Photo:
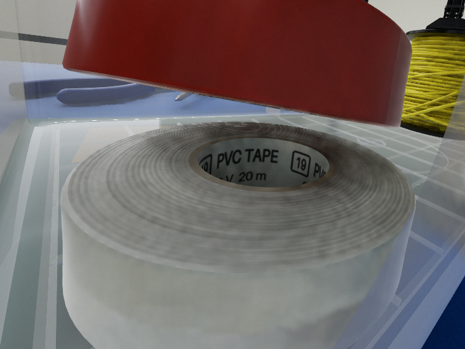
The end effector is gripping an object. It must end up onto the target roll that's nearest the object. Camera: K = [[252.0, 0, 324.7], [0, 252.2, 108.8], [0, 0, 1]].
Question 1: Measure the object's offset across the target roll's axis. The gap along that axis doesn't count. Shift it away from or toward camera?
Toward

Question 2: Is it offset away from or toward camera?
Away

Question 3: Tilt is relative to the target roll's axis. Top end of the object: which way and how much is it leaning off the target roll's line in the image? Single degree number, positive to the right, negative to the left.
4°

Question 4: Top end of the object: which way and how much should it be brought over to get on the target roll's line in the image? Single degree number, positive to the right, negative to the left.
-4°

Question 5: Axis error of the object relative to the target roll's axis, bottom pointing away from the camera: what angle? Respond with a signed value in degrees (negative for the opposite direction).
-11

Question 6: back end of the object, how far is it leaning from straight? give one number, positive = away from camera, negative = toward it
+11°

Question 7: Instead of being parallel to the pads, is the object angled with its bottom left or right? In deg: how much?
Right, 6 degrees

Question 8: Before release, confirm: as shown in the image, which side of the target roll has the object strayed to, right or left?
Left

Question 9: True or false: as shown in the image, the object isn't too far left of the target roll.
False

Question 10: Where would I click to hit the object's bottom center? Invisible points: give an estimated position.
(258,104)

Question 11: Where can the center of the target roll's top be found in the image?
(267,156)

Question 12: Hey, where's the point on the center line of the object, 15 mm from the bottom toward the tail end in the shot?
(268,49)

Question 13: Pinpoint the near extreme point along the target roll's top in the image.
(263,274)

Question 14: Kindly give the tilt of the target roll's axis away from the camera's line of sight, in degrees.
69 degrees

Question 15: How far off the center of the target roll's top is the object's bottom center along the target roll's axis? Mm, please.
12.3 mm

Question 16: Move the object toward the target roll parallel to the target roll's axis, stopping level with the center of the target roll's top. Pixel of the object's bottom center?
(253,149)
